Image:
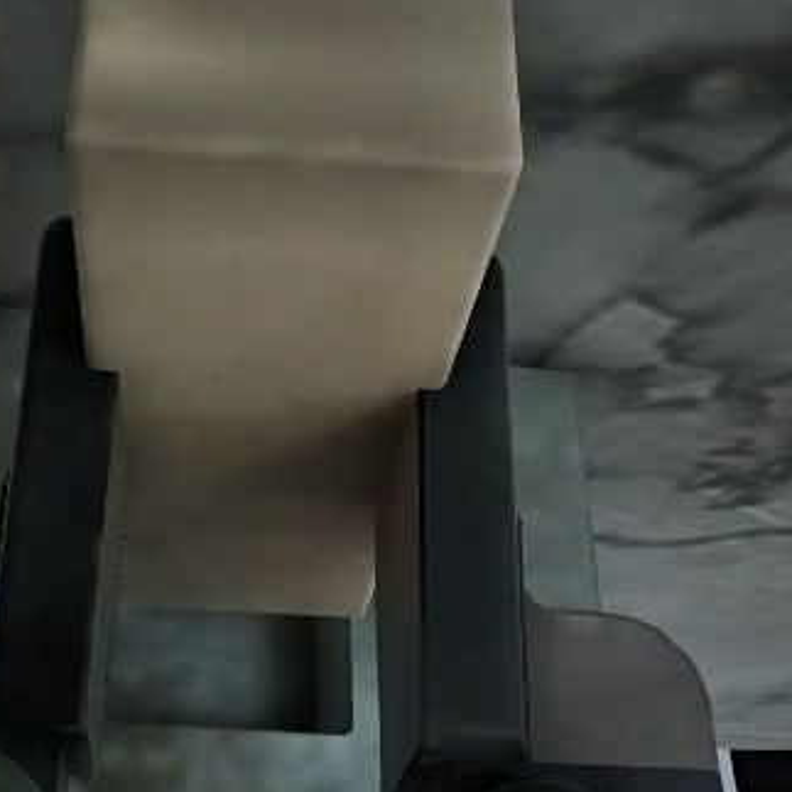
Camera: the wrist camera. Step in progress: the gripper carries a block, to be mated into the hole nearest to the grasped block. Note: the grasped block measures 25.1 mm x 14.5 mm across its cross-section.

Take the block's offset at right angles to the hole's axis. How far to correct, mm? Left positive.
1 mm

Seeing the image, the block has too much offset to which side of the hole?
The right

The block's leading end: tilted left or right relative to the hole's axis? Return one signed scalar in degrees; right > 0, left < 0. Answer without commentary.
10

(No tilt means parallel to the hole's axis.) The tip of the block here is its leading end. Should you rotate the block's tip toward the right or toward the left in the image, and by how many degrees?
Toward the left, 10°

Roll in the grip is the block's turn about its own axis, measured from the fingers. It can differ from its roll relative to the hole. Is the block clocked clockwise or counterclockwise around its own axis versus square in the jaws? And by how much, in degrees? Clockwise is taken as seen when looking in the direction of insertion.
0 degrees

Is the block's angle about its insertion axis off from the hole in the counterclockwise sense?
No.

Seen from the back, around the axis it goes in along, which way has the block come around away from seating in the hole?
Clockwise

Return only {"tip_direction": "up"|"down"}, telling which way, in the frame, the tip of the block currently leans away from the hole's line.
{"tip_direction": "down"}

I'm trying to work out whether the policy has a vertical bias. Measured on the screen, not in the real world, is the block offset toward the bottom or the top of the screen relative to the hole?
Top

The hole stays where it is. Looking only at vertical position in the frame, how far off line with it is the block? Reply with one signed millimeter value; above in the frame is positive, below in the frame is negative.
+7 mm
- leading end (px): (239, 543)
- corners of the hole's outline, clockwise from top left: (75, 533), (349, 556), (353, 736), (62, 718)
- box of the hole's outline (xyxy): [62, 533, 353, 736]
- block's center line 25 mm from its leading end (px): (252, 435)
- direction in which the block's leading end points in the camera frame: [-0.05, 0.53, 0.85]
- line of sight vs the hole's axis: 19 degrees
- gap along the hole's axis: 0.7 cm
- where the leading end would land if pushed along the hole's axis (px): (224, 564)
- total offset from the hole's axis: 0.7 cm
